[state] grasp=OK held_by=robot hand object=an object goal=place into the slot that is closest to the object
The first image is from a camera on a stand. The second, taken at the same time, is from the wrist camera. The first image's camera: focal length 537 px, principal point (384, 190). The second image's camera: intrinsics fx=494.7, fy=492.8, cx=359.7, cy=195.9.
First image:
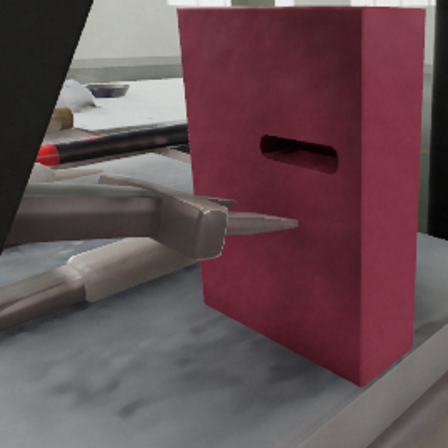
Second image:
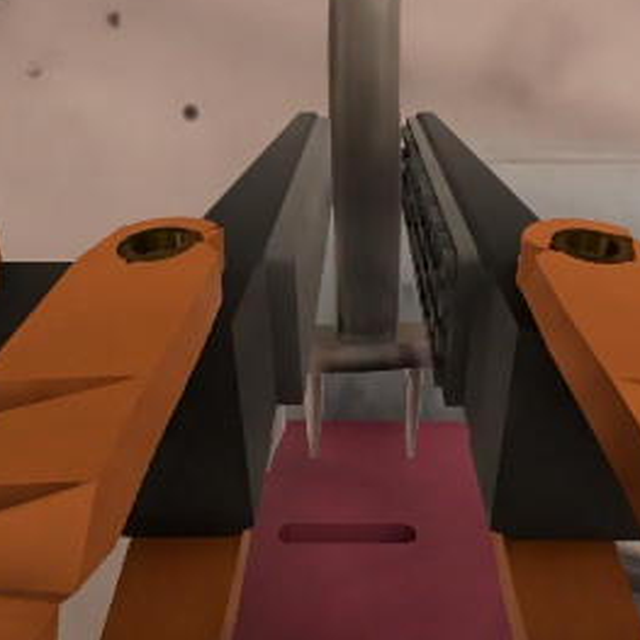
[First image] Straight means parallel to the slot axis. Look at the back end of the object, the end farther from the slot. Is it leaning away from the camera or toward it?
Toward it

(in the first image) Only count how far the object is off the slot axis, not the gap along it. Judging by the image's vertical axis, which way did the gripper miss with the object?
Down

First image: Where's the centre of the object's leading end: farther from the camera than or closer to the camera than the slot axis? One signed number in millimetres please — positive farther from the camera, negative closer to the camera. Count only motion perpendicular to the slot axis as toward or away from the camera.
8.6

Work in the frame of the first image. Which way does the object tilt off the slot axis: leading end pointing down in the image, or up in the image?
Down

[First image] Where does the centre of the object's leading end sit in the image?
(264, 213)

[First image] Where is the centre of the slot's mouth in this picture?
(296, 152)

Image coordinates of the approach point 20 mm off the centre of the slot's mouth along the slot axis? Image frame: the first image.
(235, 167)

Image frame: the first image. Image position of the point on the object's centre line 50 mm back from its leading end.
(65, 215)

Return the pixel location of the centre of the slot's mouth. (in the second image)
(347, 533)

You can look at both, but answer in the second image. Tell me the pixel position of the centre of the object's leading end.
(361, 456)

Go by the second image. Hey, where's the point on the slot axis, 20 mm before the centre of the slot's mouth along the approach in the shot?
(347, 440)

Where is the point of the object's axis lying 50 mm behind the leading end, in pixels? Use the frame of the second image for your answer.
(361, 268)

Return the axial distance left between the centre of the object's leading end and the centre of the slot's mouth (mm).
9.6 mm

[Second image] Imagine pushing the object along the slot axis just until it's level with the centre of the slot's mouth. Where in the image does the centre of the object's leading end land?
(361, 495)

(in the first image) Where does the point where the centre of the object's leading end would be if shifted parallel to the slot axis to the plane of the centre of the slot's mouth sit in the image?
(290, 204)

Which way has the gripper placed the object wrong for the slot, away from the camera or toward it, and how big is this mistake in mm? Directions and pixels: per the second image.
Away from the camera, 15.4 mm.
